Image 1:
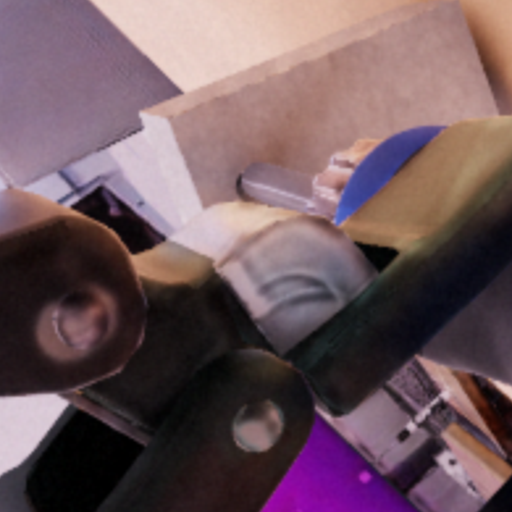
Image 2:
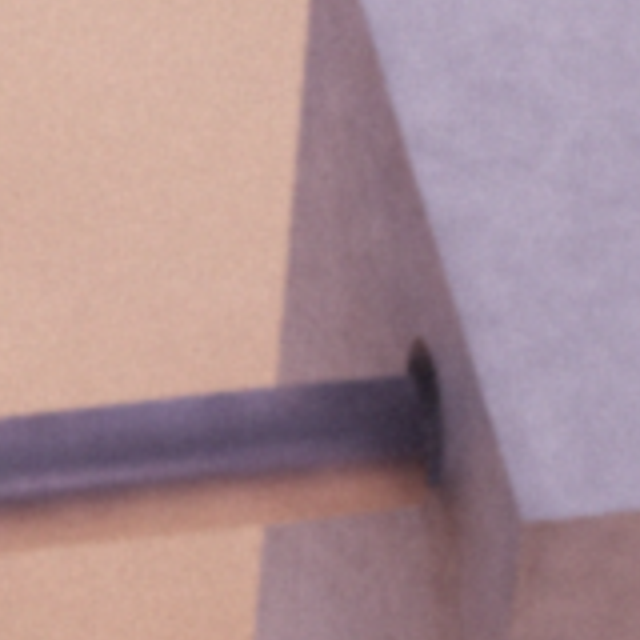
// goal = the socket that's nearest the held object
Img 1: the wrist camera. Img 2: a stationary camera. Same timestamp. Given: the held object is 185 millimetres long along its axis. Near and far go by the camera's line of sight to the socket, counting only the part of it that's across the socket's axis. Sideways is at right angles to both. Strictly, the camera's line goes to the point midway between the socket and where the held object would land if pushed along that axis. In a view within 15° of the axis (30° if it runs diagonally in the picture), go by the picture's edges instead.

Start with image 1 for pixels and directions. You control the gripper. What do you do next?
Tilt the held object's back end 4.8° nearer to the camera, pivoting on its leading end. Shift the held object 1.6 mm toward the bottom of the picture. Then slide it straight in.
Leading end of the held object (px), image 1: (258, 179)
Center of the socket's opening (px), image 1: (256, 186)
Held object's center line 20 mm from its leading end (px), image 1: (294, 192)
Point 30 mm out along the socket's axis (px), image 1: (302, 203)
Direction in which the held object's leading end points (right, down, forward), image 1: [-0.36, 0.04, 0.93]
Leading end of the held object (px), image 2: (418, 439)
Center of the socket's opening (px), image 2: (425, 412)
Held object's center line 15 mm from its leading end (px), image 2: (164, 466)
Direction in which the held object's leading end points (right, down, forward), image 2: [0.99, -0.11, 0.07]
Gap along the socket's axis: 0.7 mm
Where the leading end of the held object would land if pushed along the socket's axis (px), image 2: (430, 438)
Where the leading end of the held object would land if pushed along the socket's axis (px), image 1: (257, 179)
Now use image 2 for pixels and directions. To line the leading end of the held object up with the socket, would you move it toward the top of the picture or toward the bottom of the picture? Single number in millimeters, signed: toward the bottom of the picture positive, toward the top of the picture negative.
-1.6
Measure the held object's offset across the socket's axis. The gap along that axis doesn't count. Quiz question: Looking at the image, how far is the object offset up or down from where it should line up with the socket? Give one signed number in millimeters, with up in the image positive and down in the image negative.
-1.6 mm
